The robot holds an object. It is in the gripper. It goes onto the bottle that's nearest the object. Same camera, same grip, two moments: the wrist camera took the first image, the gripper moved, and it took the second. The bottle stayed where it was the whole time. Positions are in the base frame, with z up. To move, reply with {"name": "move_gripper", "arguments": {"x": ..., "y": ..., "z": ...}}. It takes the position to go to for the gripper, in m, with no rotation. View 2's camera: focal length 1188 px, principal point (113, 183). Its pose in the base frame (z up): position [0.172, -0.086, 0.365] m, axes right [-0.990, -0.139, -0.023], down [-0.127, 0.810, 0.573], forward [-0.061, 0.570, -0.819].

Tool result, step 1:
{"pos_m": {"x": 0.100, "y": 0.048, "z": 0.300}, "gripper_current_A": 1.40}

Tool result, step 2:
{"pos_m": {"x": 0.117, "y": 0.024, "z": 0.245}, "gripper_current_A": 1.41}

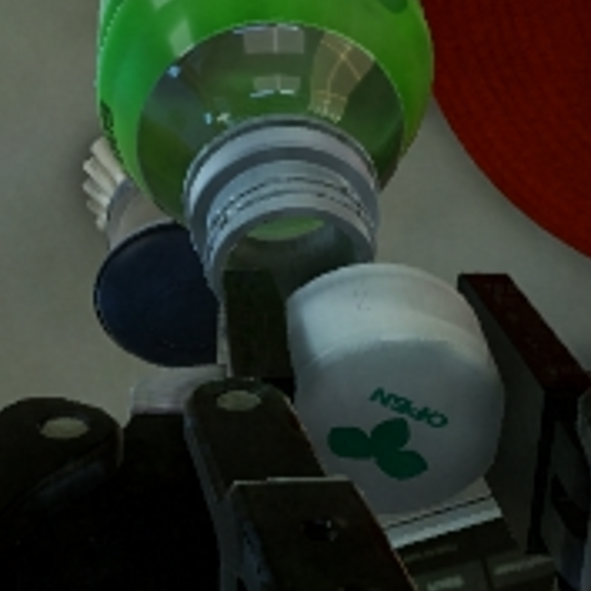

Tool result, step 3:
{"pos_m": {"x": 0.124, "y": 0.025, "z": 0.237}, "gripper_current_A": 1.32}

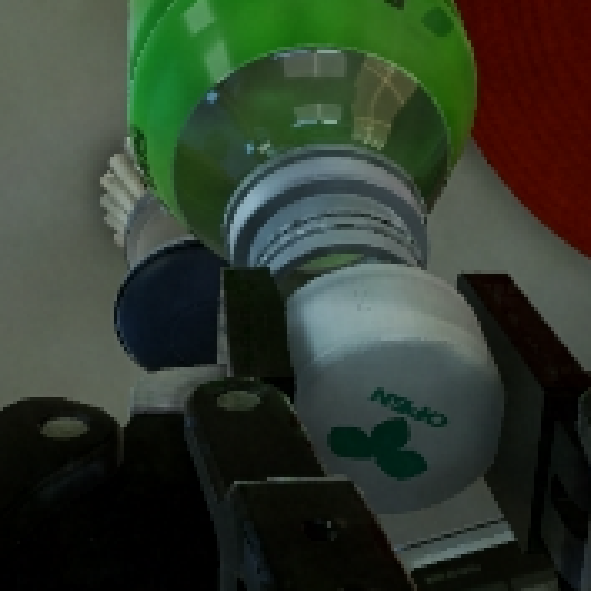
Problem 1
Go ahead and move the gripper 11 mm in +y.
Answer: {"name": "move_gripper", "arguments": {"x": 0.124, "y": 0.036, "z": 0.237}}

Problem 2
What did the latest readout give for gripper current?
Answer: 1.32 A
